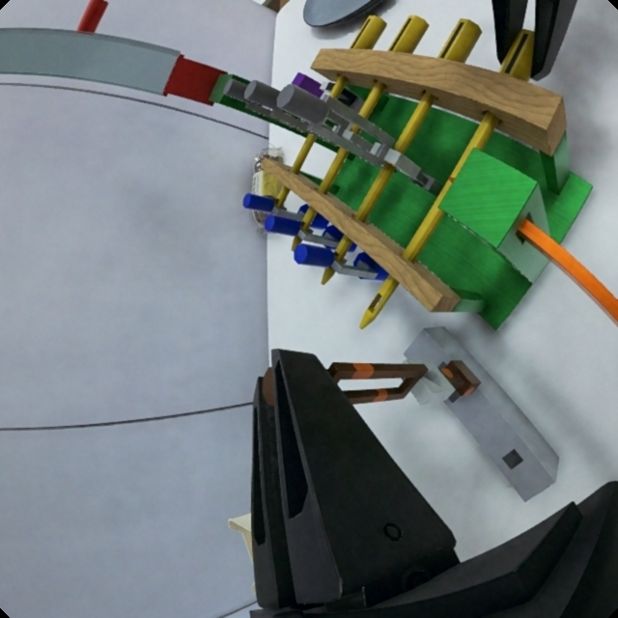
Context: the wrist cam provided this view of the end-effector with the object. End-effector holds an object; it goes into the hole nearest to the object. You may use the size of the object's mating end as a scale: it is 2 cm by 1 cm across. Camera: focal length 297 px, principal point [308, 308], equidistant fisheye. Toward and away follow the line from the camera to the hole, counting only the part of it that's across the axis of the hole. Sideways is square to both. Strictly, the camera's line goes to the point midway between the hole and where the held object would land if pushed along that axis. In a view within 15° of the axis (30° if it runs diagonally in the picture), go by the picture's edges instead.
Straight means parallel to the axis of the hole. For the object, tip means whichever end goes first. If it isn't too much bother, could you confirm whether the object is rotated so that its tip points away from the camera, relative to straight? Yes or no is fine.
No
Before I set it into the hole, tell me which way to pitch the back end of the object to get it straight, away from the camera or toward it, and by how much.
Toward the camera by 2°
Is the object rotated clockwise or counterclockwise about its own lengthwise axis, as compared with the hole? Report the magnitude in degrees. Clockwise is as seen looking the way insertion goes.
Counterclockwise, 3°
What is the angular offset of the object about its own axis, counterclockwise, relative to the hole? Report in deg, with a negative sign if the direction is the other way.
+3
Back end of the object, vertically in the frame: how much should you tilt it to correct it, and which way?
10°, down
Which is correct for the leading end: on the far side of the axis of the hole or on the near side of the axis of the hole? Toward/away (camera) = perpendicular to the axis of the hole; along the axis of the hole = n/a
Near side
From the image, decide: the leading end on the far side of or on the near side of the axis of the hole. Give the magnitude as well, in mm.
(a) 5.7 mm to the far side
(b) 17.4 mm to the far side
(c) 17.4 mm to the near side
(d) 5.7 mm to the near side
c
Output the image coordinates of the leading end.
[466, 377]
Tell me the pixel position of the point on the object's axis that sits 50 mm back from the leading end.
[424, 381]
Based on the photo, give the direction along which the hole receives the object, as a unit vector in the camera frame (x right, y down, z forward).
[0.75, 0.01, 0.67]
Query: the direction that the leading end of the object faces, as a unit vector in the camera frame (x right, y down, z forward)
[0.82, 0.14, 0.56]
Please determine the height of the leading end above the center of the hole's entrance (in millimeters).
10.0 mm
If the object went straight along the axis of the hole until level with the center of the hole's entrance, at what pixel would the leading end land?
[471, 374]
